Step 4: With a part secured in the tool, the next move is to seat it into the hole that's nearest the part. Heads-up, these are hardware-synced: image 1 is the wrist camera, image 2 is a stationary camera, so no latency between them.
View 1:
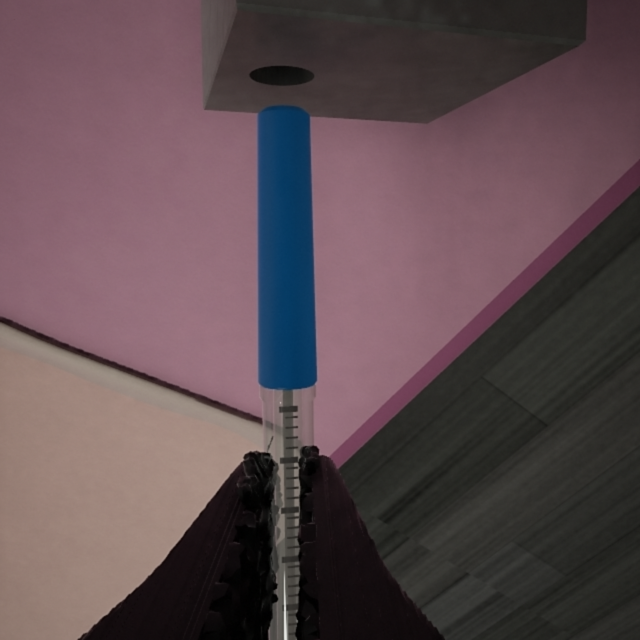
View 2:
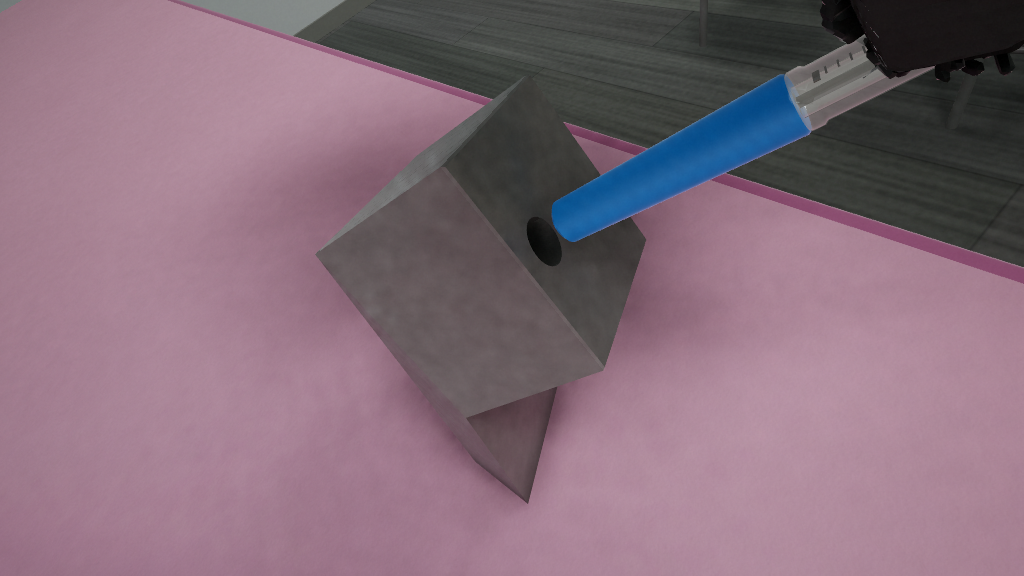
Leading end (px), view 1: [283, 110]
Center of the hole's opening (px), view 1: [281, 76]
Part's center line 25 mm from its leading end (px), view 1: [286, 280]
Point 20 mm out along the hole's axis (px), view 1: [283, 212]
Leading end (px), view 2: [562, 223]
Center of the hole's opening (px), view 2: [544, 241]
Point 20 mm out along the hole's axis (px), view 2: [638, 192]
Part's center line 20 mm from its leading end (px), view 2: [663, 171]
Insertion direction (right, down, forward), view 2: [-0.73, 0.35, 0.59]
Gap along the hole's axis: 5.3 mm
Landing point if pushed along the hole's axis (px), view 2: [539, 235]
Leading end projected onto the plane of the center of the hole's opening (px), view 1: [283, 73]
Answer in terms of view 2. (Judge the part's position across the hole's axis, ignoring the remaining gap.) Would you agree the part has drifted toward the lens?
Yes
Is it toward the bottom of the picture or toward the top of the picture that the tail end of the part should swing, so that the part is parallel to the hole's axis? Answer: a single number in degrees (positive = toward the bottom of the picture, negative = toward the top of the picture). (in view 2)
-1
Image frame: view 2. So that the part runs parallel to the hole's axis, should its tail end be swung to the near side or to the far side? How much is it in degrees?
1° to the near side
